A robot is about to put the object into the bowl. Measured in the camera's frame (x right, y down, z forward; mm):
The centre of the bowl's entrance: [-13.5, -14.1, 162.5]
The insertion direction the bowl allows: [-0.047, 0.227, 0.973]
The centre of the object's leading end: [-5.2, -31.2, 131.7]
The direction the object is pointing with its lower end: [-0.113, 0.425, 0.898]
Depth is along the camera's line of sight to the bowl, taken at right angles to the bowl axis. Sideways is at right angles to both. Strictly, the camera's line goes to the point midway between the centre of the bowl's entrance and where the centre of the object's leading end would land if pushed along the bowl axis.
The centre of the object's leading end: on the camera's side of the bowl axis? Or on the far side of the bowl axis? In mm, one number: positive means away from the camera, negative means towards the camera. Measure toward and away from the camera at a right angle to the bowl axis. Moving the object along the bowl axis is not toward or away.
9.3
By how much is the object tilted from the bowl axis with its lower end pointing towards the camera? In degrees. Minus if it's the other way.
12
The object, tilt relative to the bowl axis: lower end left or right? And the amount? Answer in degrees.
4° left
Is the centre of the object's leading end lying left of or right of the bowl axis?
Right
